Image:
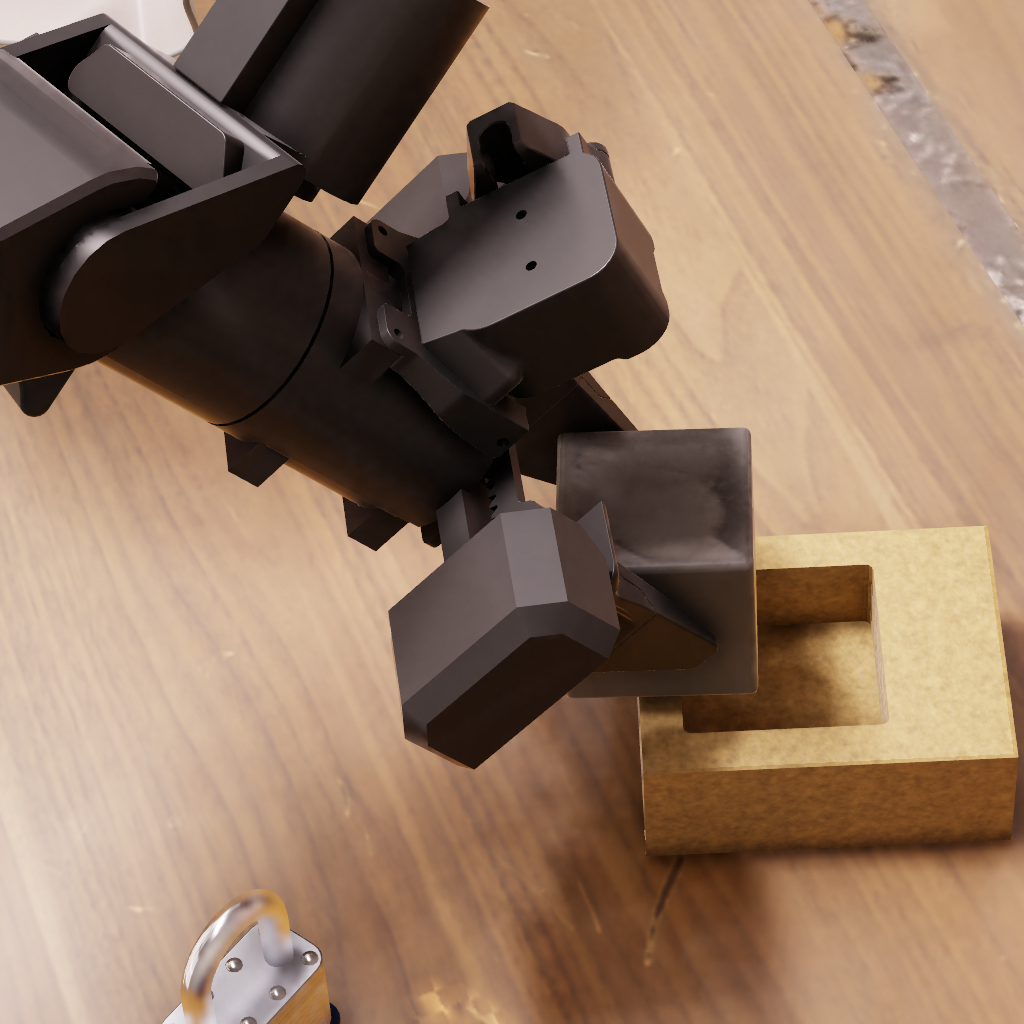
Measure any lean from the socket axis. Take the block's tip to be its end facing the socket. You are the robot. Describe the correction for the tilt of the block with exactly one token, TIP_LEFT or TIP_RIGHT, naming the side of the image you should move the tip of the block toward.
TIP_LEFT
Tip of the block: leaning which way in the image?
Right
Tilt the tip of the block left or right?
Left
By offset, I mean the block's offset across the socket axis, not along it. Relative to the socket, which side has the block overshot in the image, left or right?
Left
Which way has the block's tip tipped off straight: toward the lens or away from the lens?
Toward the lens, by 4°.
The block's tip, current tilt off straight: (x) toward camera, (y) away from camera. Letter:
x
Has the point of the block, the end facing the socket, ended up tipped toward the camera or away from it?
Toward the camera
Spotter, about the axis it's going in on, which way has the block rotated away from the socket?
Clockwise
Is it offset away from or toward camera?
Away
